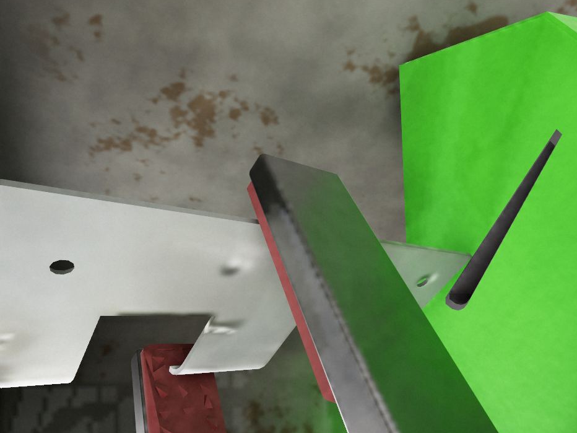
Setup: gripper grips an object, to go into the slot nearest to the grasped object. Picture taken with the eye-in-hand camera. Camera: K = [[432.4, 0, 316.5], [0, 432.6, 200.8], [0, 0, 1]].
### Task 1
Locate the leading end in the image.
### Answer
(411, 316)

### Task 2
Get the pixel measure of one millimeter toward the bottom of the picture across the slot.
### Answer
4.1

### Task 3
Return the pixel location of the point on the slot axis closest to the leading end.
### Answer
(454, 238)

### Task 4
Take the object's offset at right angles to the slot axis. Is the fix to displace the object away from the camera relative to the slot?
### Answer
No

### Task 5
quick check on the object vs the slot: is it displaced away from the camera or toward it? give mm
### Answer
away from the camera, 24.0 mm

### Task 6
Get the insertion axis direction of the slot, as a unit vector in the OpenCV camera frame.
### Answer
[0.97, 0.08, 0.21]

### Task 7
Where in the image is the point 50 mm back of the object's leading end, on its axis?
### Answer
(257, 314)

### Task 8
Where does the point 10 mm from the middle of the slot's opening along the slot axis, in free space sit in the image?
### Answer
(459, 238)

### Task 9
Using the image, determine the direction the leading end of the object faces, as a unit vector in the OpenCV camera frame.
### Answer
[0.79, 0.16, 0.59]

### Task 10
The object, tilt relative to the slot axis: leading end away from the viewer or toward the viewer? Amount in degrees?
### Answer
Away, 25°

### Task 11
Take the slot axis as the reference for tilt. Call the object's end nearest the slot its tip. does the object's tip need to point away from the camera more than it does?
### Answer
no

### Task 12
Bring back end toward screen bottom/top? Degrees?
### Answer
Toward screen bottom, 2°

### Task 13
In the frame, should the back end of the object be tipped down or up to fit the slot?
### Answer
down

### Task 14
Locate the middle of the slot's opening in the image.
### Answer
(496, 241)
